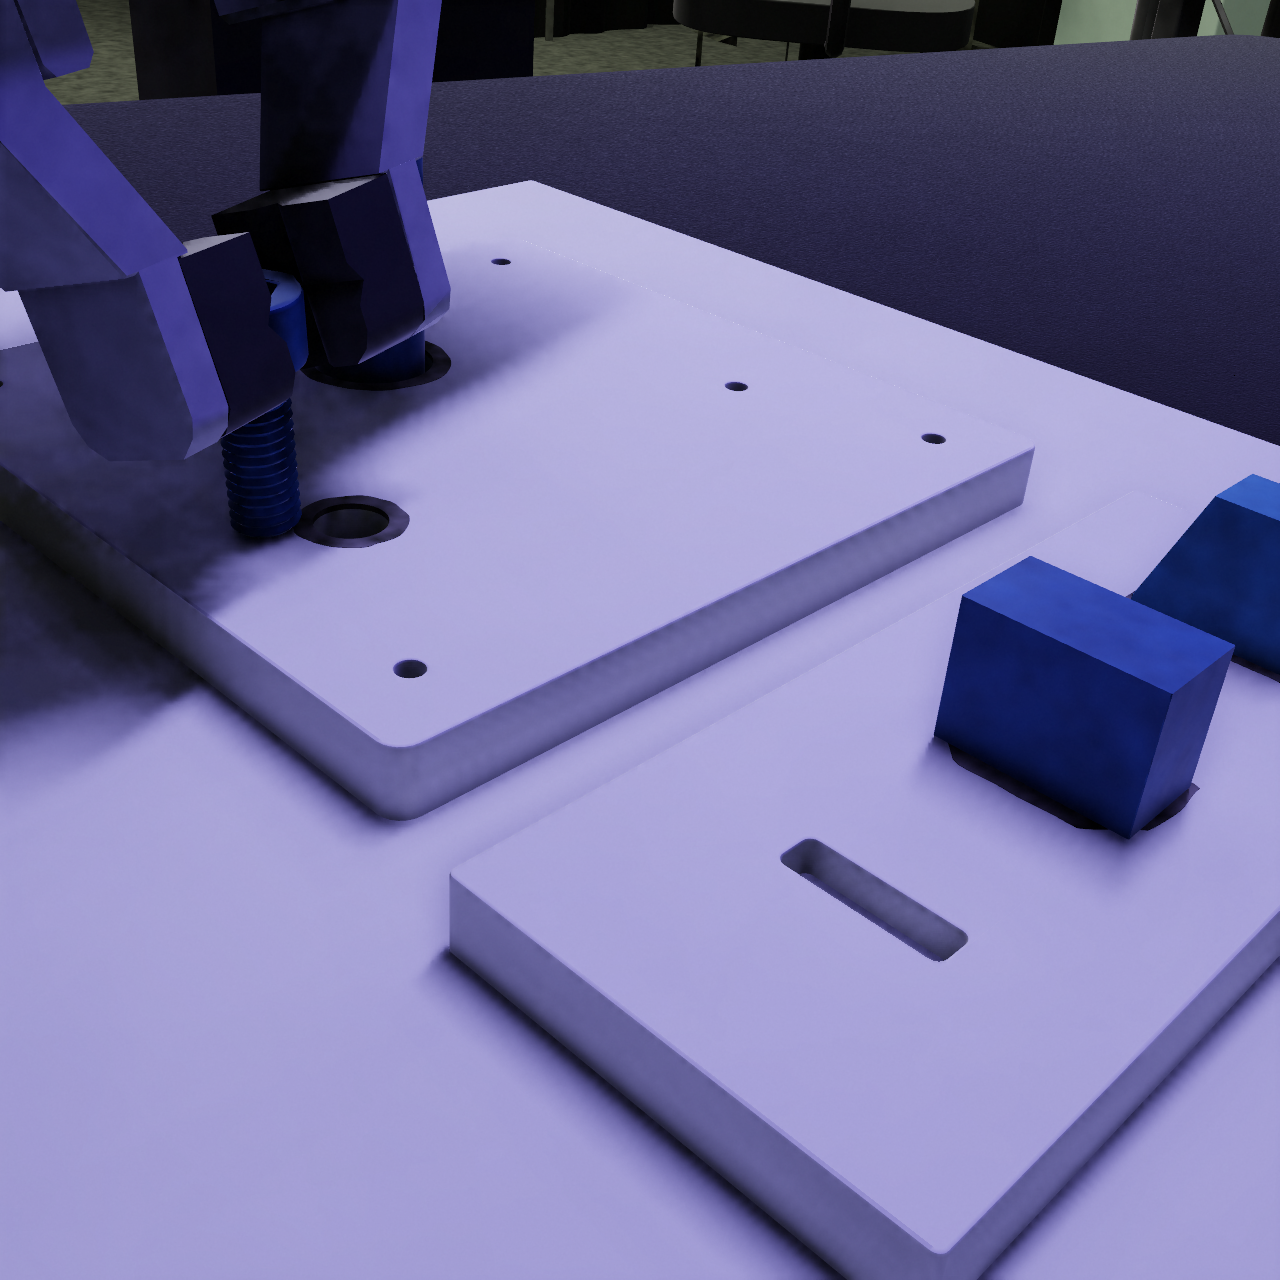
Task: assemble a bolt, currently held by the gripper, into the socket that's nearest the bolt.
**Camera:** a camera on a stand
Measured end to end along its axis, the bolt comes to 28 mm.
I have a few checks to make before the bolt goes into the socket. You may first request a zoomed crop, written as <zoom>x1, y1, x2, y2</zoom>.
<zoom>30, 230, 410, 610</zoom>
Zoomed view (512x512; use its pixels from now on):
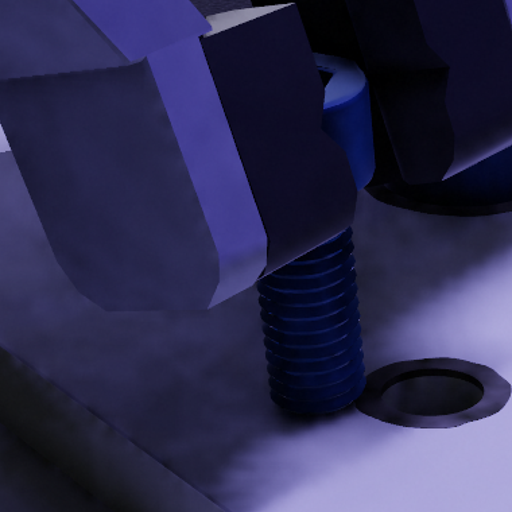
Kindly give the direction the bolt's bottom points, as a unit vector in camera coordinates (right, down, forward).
[-0.05, 0.81, 0.58]
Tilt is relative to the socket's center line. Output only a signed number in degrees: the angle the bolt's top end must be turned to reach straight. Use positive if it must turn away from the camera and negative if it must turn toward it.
3.4
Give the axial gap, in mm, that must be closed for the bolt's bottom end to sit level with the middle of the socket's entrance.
0.6 mm
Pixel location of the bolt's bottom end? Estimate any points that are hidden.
(318, 391)
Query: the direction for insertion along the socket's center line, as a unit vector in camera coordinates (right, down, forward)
[-0.06, 0.85, 0.53]
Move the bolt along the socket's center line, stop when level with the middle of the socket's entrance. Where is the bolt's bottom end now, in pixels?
(319, 398)
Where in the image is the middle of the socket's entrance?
(432, 391)
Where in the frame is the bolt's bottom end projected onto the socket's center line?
(432, 385)
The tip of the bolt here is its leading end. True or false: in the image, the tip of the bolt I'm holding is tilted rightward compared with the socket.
True
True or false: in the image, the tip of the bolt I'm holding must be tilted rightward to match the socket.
False
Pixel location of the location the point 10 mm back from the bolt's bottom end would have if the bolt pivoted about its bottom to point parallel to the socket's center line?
(310, 284)
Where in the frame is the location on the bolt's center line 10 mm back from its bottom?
(307, 287)
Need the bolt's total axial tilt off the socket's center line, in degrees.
3.8°
